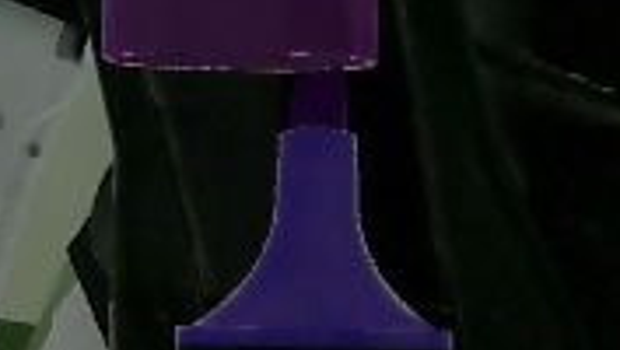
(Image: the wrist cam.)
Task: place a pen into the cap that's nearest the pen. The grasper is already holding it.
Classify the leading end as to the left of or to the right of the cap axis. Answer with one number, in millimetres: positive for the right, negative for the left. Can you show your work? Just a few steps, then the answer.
Leading end at (320, 66), cap at (240, 61)
Gap along the axis ≈ 0.3 mm
Pushed straight in, it lands at (320, 64)
Its miss has a component of 80.7 px to the right
Scale that way ≈ 10.16 px/mm
Offset = 80.7 / 10.16 = 7.9 mm
Answer: 7.9
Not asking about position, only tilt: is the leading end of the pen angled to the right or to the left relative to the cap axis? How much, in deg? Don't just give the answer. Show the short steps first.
Leading end at (320, 66)
20 mm back along its center line: (316, 269)
If it were straight, that would be at (317, 269)
The difference has a component of 1.8 px to the left
At about 10.01 px/mm, that's 1.8 / 10.01 = 0.2 mm
Its rear end leans asin(0.2 / 20) = 1° that way, so its leading end points to the right
Answer: Right, 1 degree
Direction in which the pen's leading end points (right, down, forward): [0.02, -1.00, -0.04]
